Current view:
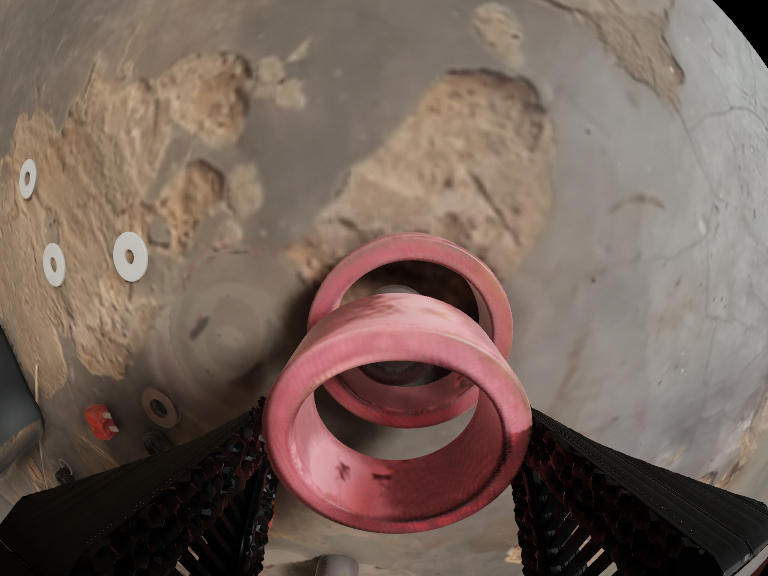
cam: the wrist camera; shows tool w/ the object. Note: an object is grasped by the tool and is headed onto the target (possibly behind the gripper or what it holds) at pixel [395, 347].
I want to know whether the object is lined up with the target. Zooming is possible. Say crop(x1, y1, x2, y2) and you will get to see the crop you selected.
crop(220, 230, 560, 570)
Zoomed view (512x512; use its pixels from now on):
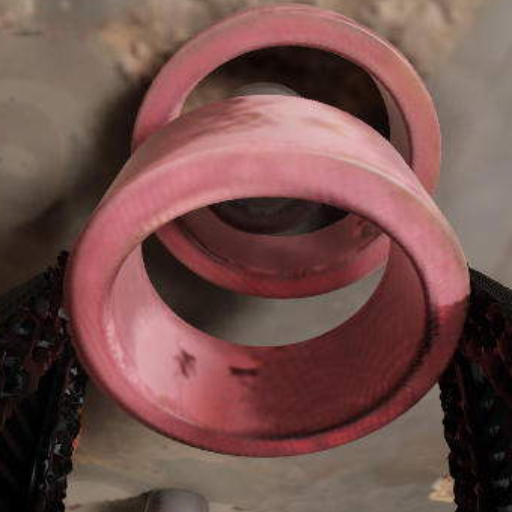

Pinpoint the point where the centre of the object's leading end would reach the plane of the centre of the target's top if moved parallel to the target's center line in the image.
(265, 246)

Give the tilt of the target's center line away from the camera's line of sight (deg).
23°

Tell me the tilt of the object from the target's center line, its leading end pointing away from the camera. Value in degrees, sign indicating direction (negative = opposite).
0

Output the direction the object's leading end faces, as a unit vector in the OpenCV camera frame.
[0.03, -0.23, 0.97]

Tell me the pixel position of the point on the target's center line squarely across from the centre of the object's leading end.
(264, 182)

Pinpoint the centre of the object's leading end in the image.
(265, 252)

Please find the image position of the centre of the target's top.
(263, 177)

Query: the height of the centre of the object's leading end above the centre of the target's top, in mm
2.6 mm

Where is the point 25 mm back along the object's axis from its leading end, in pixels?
(266, 326)

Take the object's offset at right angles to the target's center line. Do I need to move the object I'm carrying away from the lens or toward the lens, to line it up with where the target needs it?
I need to move it toward the lens.
